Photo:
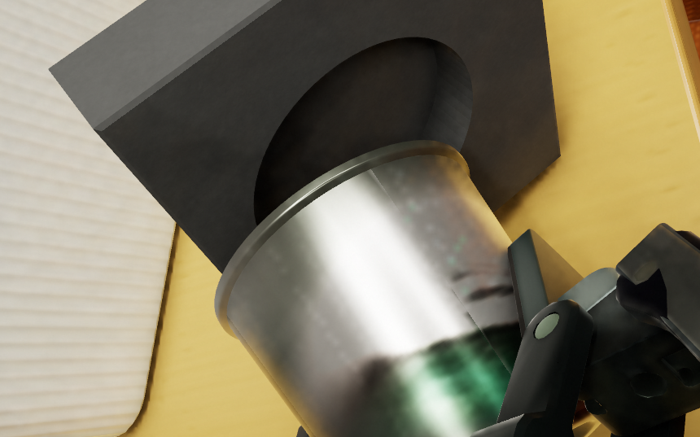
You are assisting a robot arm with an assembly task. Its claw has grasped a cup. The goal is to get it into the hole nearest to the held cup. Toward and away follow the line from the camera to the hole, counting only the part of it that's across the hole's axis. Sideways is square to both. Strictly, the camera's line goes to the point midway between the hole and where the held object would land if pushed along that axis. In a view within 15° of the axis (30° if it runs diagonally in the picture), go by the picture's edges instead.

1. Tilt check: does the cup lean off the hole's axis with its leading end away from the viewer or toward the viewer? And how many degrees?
8 degrees toward
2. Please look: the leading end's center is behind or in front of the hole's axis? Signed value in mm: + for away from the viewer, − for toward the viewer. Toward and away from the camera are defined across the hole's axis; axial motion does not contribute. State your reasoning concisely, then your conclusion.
Leading end at [347, 245], hole at [371, 158]
Gap along the axis ≈ 18.6 mm
Pushed straight in, it lands at [304, 200]
Its miss has a component of 17.9 px toward the viewer
Scale that way ≈ 2.41 px/mm
Offset = 17.9 / 2.41 = 7.4 mm
Answer: -7.4
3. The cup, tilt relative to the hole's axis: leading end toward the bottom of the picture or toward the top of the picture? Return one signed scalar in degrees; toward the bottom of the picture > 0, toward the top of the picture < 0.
-8
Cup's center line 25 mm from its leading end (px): [405, 329]
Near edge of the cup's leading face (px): [285, 200]
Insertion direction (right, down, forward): [-0.60, -0.57, 0.56]
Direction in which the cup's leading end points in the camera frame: [-0.54, -0.71, 0.44]
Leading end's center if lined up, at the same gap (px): [416, 200]
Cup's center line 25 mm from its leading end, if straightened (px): [413, 315]
